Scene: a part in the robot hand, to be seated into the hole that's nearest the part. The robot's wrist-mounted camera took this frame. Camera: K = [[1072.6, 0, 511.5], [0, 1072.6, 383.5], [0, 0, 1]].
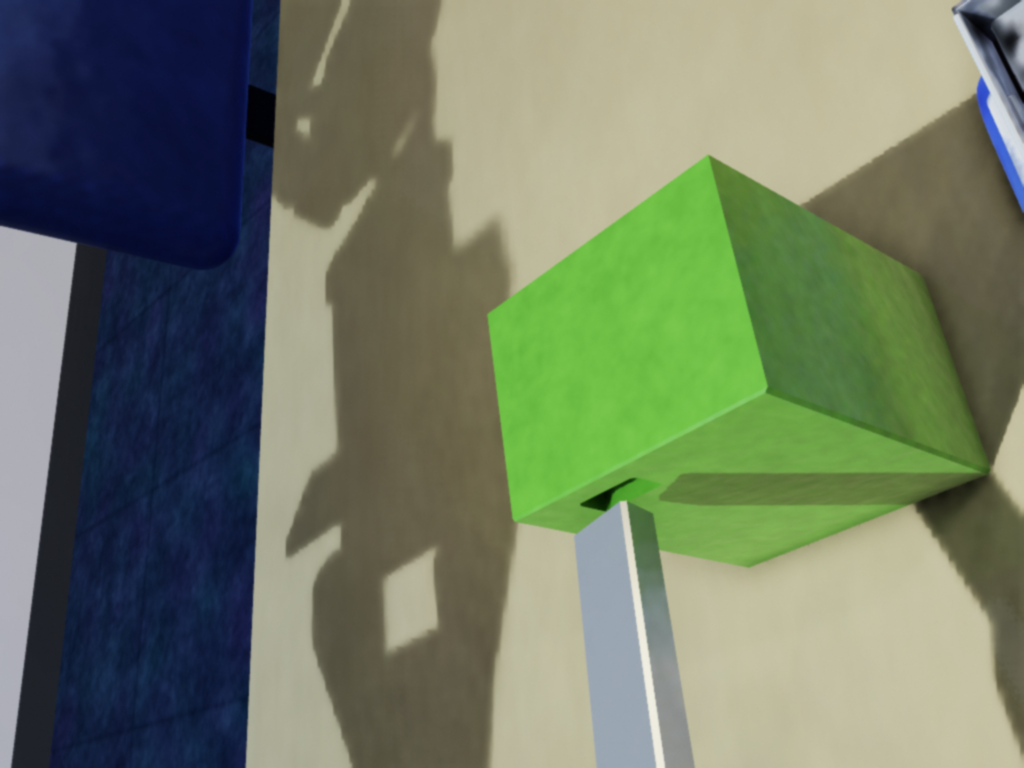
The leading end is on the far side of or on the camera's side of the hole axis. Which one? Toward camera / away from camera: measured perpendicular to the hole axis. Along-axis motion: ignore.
camera's side

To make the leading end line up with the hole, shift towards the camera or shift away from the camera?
away

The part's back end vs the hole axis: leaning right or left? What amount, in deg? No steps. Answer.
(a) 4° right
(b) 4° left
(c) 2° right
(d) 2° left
d

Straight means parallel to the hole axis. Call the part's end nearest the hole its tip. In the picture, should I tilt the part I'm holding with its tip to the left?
Yes

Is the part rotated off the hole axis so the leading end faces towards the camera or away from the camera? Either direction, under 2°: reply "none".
away

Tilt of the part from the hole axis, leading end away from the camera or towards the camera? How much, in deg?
away, 17°

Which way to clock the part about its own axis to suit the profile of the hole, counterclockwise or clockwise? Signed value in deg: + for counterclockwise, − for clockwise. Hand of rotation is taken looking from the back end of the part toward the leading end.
-1

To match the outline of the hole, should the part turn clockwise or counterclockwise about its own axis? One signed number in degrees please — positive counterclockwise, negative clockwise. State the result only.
-1

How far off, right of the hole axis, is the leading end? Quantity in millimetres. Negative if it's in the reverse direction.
-2

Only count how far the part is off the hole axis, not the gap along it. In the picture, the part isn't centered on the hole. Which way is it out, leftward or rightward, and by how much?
Leftward, 2 mm

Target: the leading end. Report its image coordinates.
(611, 526)

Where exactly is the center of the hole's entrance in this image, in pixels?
(619, 494)

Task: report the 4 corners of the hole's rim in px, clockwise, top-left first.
(577, 505), (633, 476), (663, 484), (606, 511)

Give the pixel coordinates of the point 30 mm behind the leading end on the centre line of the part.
(635, 713)

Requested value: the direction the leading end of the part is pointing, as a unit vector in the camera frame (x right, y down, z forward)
[-0.04, -0.71, 0.70]

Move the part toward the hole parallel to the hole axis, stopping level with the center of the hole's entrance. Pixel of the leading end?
(604, 485)

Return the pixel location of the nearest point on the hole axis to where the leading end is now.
(626, 534)

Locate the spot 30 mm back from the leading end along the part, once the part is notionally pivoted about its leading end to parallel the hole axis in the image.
(646, 734)

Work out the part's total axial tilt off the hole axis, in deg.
17°
